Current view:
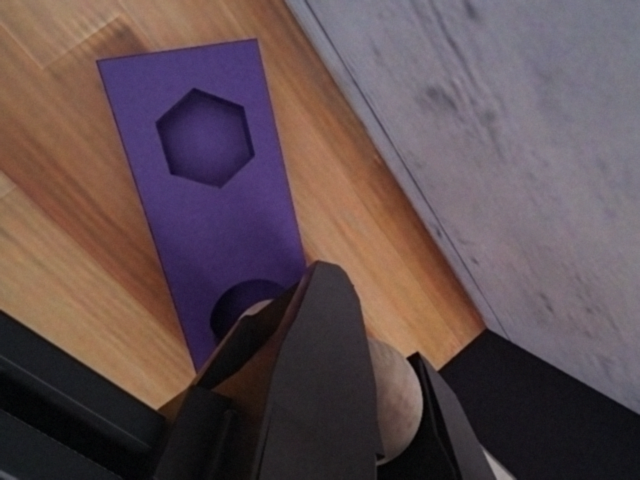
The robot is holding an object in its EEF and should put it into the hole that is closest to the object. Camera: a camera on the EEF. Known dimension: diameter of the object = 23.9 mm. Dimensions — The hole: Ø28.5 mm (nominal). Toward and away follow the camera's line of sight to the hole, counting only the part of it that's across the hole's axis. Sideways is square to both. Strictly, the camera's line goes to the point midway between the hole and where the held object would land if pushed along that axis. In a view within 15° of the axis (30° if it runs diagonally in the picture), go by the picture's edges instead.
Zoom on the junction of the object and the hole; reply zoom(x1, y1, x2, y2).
zoom(140, 140, 480, 480)
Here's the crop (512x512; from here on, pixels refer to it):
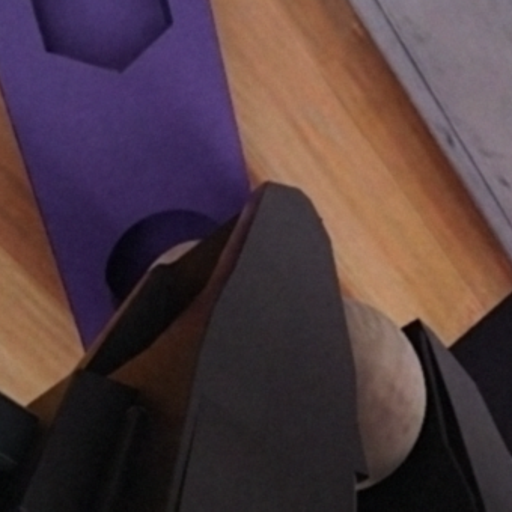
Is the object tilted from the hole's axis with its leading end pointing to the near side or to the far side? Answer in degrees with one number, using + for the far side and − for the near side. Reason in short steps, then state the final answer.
Leading end at (198, 303)
50 mm back along its center line: (331, 388)
If it were straight, that would be at (292, 497)
The difference has a component of 63.6 px to the near side
At about 7.26 px/mm, that's 63.6 / 7.26 = 8.8 mm
Its back end leans asin(8.8 / 50) = 10° that way, so its leading end points to the far side
=> 10
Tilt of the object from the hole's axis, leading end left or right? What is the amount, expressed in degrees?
left, 10°
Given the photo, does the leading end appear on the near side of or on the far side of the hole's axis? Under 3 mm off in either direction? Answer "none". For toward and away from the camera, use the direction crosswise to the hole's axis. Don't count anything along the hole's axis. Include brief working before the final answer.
Leading end at (198, 303), hole at (173, 273)
Gap along the axis ≈ 18.1 mm
Pushed straight in, it lands at (180, 267)
Its miss has a component of 2.2 px to the near side
Scale that way ≈ 4.26 px/mm
Offset = 2.2 / 4.26 = 0.5 mm
=> none
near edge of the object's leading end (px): (170, 247)
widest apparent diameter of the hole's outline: 137 px
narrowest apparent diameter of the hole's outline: 121 px
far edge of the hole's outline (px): (198, 326)
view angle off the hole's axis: 25°
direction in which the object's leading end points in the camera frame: [-0.41, 0.04, 0.91]
